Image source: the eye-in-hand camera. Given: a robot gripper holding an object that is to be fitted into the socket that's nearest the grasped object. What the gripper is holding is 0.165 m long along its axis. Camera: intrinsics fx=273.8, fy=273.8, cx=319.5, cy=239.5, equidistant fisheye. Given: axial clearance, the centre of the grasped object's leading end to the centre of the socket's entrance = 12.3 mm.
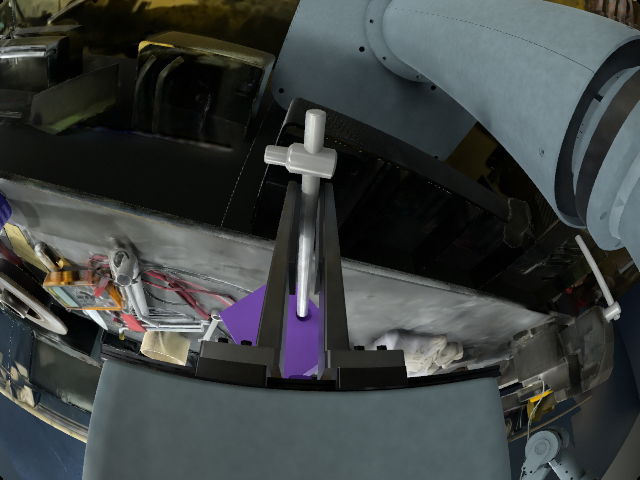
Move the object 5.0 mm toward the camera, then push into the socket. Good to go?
Not yet. That move goes the wrong way. Tilt the object's back end 8° left and 3° toward the camera, pivoting on its leading end. Move the object 5.0 mm away from the camera. Then slide it straight in.
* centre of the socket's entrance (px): (303, 313)
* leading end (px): (302, 313)
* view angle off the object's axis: 30°
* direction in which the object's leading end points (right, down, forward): [-0.09, 0.71, 0.70]
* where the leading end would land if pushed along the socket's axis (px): (303, 319)
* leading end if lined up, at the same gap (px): (302, 307)
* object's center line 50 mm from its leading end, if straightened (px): (295, 281)
